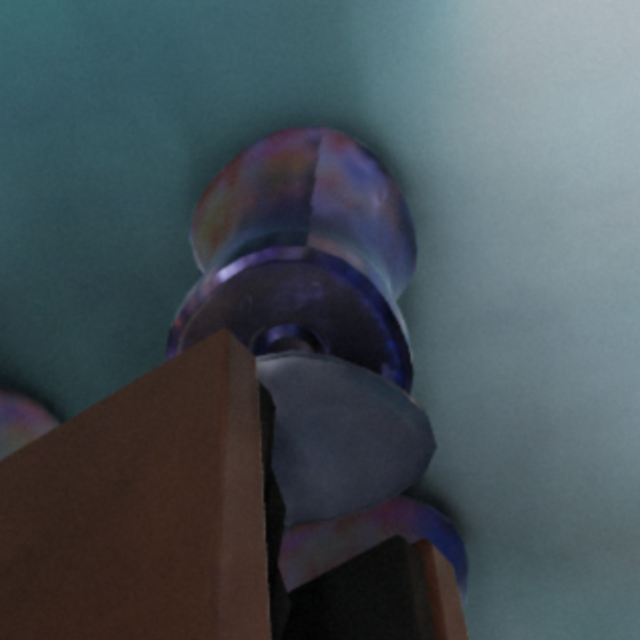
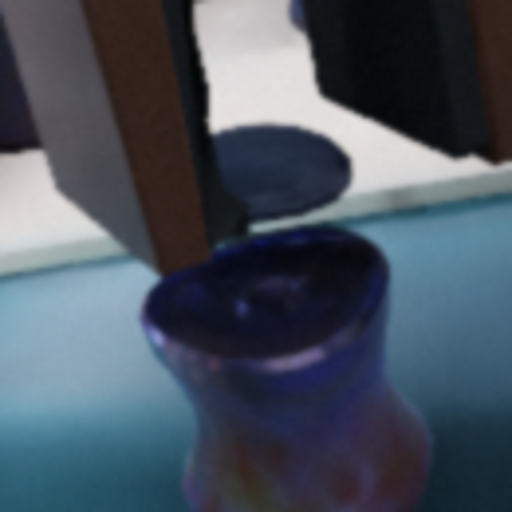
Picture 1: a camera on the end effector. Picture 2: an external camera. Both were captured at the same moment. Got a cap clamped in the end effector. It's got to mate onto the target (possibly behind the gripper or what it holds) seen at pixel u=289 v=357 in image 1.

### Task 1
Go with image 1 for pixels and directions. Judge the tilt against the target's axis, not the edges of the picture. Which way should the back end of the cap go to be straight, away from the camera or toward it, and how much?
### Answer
Toward the camera, 3 degrees.

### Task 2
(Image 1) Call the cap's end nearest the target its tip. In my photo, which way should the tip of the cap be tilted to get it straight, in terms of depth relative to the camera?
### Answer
Away from the camera

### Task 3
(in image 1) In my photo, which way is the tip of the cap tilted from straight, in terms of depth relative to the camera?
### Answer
Toward the camera

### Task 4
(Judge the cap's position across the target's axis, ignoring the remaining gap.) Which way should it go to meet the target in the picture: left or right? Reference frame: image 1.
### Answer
Left

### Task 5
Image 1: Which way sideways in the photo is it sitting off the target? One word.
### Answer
right

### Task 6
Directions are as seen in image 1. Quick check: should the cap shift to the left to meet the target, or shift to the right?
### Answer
It should shift to the left.

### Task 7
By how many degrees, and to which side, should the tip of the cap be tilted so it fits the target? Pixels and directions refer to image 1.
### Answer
5° to the right

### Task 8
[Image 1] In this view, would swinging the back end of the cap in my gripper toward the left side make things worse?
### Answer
No
